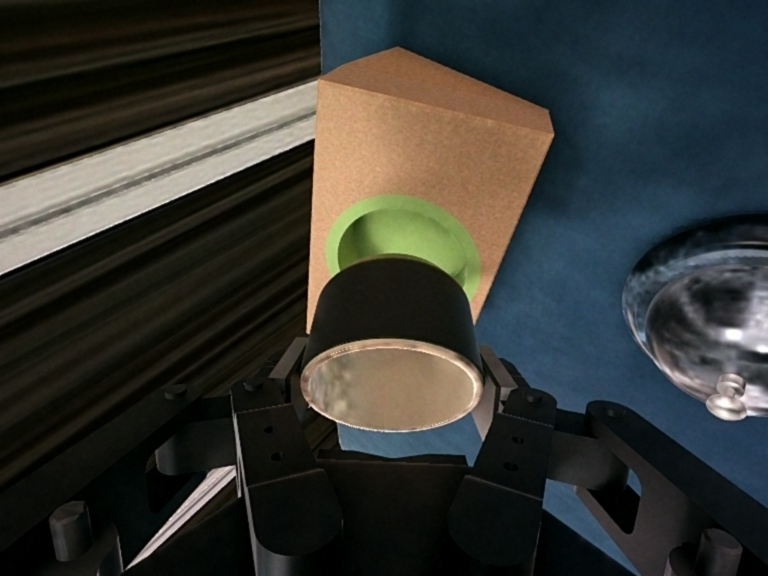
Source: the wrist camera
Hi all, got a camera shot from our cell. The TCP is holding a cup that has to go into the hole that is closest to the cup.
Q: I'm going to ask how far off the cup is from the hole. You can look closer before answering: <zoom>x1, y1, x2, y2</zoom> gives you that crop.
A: <zoom>230, 110, 600, 480</zoom>
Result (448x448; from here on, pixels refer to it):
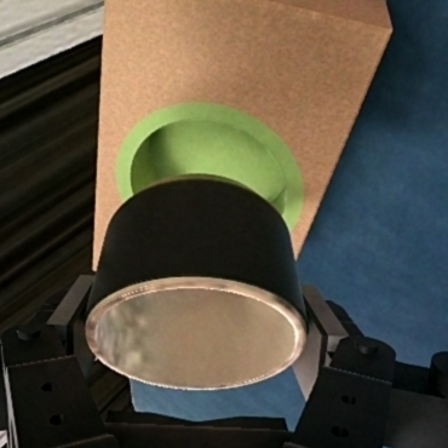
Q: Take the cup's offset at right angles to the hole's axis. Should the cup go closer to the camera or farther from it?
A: Farther
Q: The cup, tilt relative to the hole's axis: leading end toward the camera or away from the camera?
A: toward
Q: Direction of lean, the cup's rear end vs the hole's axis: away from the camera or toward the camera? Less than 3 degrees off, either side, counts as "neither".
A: away
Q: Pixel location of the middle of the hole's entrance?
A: x=205, y=191
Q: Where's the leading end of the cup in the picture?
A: x=197, y=226
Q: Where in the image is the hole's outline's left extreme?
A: x=131, y=164
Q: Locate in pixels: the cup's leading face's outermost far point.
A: x=179, y=269
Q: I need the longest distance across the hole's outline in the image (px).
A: 160 px
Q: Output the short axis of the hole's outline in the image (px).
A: 128 px
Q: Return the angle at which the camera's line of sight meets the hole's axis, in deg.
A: 37 degrees
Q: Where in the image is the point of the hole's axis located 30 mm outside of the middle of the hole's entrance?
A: x=187, y=241
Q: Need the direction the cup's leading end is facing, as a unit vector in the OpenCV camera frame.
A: [0.03, -0.74, 0.67]
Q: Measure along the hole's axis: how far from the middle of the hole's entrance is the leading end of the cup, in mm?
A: 32.1 mm
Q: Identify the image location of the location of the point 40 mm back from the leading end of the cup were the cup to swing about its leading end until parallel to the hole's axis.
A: x=163, y=321
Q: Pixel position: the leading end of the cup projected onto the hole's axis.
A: x=185, y=245
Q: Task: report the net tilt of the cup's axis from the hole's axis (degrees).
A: 15 degrees
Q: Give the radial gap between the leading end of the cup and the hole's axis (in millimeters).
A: 9.7 mm
